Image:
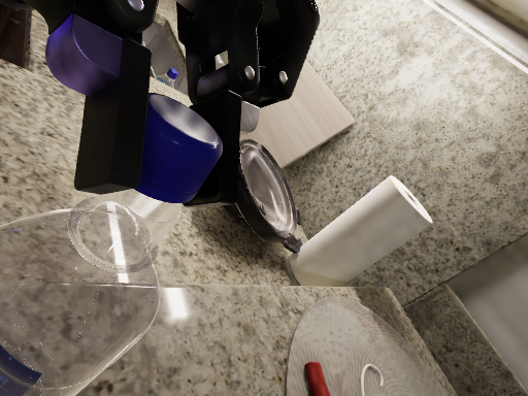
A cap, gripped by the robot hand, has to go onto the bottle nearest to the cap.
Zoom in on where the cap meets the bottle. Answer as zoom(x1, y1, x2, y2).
zoom(30, 70, 220, 260)
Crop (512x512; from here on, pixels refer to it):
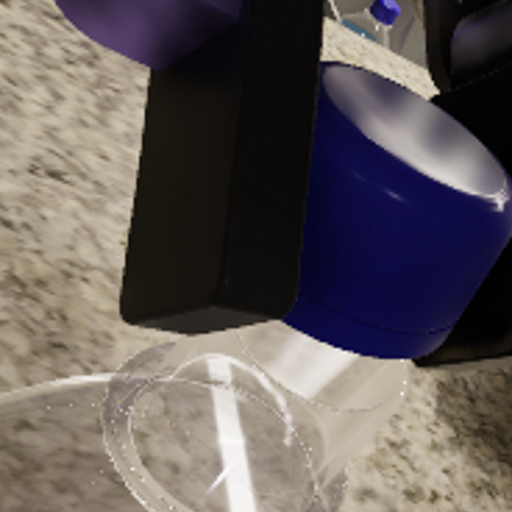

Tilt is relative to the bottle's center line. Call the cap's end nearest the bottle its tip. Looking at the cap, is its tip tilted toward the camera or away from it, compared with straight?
toward

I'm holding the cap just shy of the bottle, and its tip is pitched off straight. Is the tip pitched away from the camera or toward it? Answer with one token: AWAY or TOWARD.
TOWARD

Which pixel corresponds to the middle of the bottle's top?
(320, 337)

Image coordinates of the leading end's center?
(331, 270)

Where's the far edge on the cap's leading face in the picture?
(369, 229)

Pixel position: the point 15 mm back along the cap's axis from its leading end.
(395, 167)

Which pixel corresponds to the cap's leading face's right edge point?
(443, 340)

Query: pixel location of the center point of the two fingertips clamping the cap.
(359, 347)

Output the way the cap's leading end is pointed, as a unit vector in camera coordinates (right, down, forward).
[-0.59, 0.72, 0.37]

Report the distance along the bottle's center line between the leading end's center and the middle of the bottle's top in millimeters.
9 mm

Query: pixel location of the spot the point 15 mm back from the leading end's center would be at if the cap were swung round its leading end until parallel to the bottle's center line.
(405, 179)

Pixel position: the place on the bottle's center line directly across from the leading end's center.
(359, 290)

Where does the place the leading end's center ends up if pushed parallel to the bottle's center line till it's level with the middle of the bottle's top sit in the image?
(292, 318)

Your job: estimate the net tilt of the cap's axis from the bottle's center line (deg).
8°
